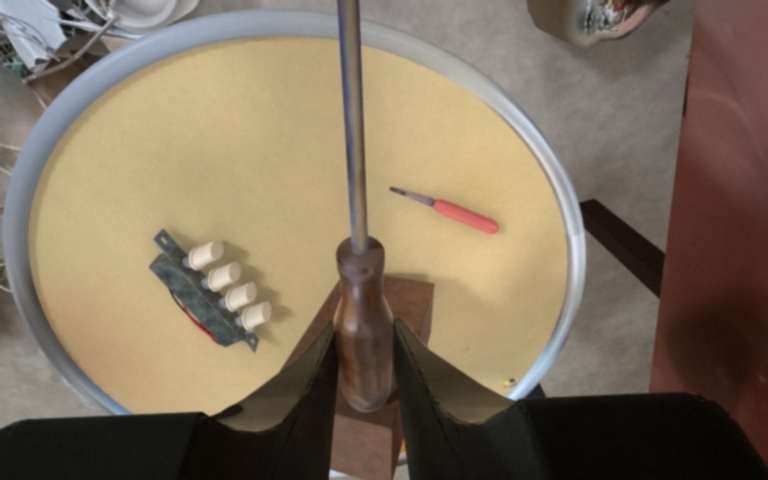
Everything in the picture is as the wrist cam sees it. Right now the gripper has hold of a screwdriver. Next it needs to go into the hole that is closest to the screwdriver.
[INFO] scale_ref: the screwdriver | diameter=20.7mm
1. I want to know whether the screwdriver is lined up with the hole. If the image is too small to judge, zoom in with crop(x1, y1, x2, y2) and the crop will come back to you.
crop(220, 190, 510, 480)
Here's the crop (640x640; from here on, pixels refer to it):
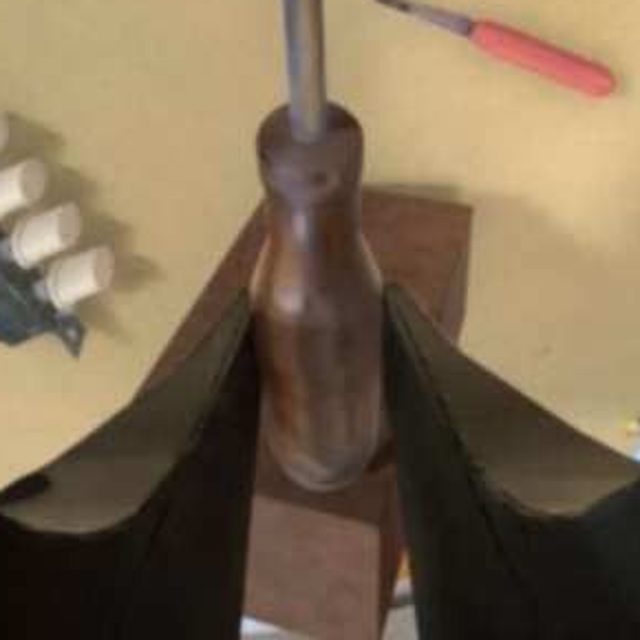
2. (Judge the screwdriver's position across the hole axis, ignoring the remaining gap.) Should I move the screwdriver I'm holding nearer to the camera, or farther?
I should move it farther.
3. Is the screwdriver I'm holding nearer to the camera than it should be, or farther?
It's nearer than it should be.
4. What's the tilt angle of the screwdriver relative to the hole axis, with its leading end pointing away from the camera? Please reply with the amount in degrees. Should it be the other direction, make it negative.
11
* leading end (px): (324, 448)
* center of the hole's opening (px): (333, 413)
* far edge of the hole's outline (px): (332, 374)
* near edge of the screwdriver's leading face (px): (325, 494)
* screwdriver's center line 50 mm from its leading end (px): (317, 292)
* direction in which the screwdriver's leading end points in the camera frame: [-0.01, 0.75, 0.66]
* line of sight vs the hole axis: 41 deg
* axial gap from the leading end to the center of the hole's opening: 4.9 mm
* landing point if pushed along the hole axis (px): (325, 464)
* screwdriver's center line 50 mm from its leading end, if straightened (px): (318, 247)
